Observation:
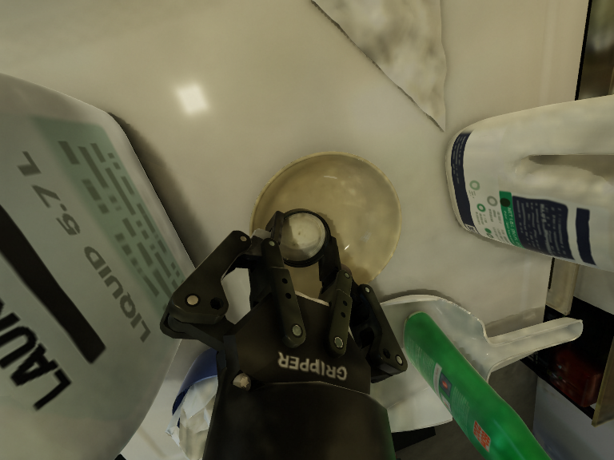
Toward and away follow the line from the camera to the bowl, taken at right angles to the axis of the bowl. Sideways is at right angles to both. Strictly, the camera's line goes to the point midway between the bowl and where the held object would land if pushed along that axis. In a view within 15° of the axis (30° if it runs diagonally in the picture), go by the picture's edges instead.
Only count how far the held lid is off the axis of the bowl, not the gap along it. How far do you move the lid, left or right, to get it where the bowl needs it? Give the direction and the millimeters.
24.4 mm right
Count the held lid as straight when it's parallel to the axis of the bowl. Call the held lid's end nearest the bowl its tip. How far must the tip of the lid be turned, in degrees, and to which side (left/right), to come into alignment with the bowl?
5 degrees, right
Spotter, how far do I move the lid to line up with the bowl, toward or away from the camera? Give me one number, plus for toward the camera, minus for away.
-15.3 mm
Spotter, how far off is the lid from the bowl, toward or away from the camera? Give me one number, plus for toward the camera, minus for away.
+15.3 mm
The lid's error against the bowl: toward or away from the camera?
Toward
